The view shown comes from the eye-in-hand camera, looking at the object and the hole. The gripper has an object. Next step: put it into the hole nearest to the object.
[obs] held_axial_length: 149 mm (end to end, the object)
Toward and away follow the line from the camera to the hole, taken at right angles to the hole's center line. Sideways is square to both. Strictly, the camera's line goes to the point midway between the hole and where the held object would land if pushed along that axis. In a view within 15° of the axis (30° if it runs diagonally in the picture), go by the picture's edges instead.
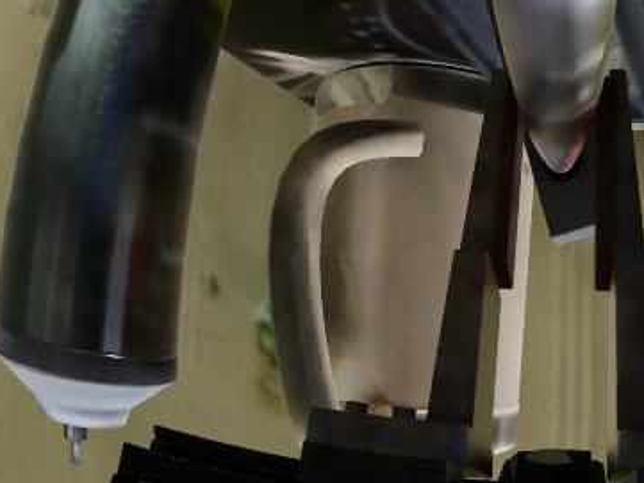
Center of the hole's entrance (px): (561, 160)
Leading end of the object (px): (560, 159)
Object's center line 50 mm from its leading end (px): (557, 100)
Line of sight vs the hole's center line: 16°
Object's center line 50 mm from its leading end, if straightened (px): (530, 106)
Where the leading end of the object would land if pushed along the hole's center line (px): (561, 162)

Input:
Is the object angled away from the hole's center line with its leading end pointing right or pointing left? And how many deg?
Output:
Left, 7°

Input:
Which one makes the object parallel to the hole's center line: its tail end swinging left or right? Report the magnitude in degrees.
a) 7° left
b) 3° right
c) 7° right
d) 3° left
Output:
a
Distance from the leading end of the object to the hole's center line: 1 mm
